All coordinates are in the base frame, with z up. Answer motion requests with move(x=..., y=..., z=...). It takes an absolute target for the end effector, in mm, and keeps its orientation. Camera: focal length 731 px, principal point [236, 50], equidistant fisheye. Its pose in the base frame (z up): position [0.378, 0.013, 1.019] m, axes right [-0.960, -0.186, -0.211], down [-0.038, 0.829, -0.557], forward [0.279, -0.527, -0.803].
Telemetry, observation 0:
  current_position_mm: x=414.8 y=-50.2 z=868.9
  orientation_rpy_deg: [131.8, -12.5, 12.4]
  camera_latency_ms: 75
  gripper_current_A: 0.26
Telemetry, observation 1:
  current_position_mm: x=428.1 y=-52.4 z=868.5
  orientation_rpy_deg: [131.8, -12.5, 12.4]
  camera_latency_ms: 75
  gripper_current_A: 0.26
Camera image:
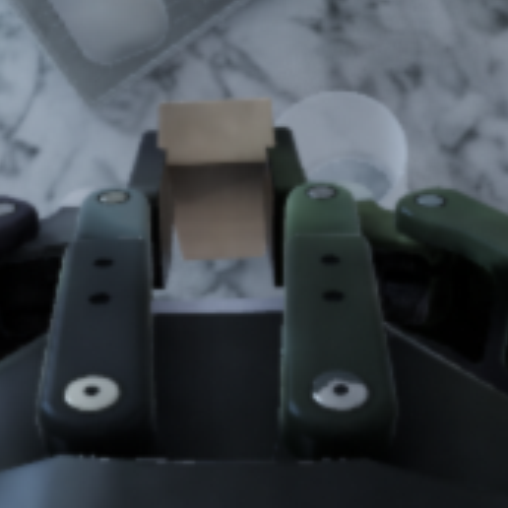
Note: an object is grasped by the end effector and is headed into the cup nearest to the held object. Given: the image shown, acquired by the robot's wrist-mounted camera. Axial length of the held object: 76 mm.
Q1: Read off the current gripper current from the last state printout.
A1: 0.26 A
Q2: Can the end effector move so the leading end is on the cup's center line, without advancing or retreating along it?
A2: move(x=398.5, y=-86.8, z=868.5)
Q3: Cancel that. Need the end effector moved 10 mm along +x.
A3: move(x=438.1, y=-52.4, z=868.5)
